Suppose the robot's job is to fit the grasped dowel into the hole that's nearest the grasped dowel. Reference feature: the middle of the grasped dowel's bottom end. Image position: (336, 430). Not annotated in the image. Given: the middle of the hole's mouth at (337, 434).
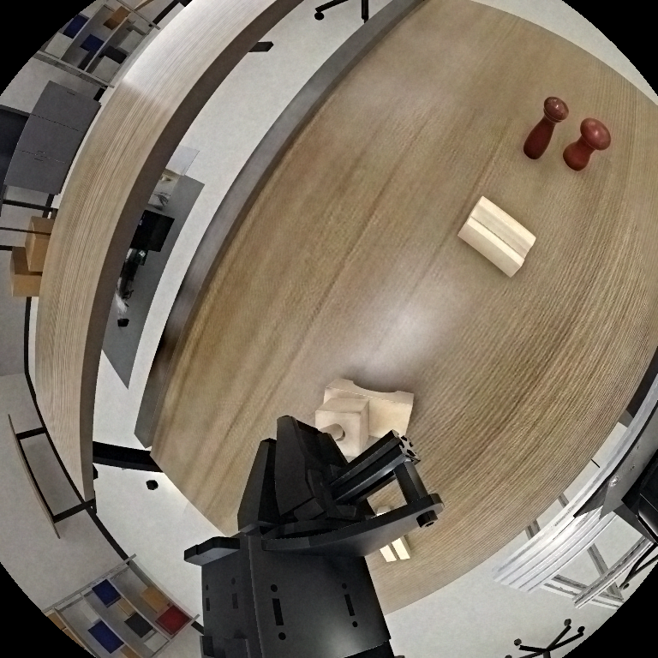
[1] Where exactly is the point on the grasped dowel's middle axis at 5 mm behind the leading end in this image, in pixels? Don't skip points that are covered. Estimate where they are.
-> (332, 432)

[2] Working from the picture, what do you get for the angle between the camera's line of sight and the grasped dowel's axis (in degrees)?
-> 28°

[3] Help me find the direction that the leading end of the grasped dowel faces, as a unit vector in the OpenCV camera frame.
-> [0.45, 0.14, 0.88]

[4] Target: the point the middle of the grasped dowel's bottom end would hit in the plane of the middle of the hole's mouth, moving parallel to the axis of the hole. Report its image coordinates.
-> (339, 427)

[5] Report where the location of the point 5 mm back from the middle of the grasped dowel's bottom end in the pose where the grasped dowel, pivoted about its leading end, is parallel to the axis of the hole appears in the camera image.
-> (333, 434)

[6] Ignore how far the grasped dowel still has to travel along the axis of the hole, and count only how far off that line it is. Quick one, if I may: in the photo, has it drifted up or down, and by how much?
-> Up, 5 mm

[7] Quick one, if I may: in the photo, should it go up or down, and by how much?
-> Down, 5 mm

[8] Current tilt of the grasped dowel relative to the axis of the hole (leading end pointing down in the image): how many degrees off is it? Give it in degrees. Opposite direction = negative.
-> 11
